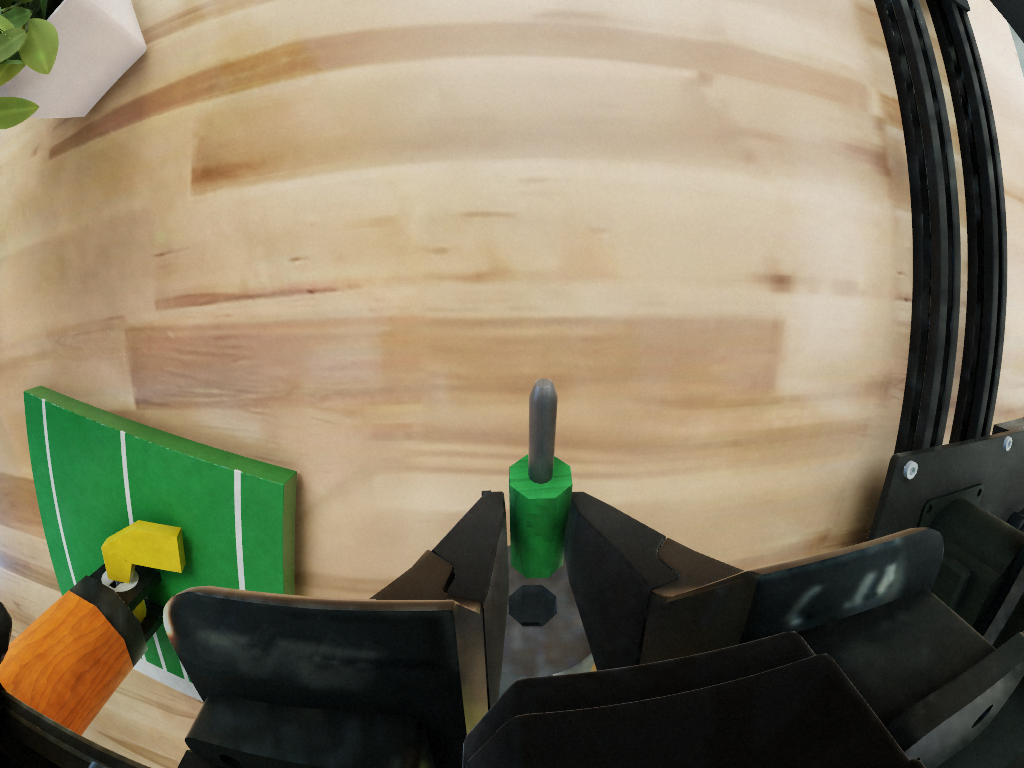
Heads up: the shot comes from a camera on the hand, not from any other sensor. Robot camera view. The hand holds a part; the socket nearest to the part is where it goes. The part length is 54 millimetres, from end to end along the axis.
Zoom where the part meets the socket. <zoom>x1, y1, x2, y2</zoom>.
<zoom>410, 410, 690, 690</zoom>
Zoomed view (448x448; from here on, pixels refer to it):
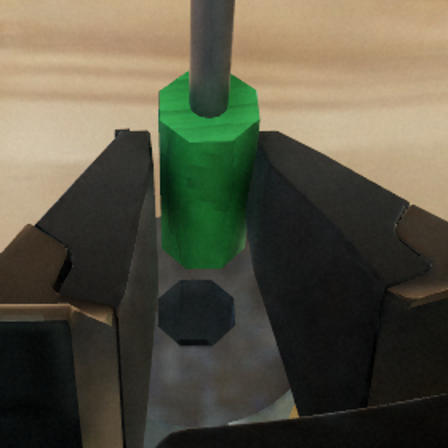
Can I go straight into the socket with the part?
Yes. It's lined up and straight, so slide it straight in.
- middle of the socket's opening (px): [196, 312]
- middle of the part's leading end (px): [202, 235]
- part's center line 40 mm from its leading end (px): [211, 50]
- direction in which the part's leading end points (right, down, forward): [0.01, 0.82, 0.57]
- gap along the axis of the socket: 28.8 mm
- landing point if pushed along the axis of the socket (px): [197, 313]
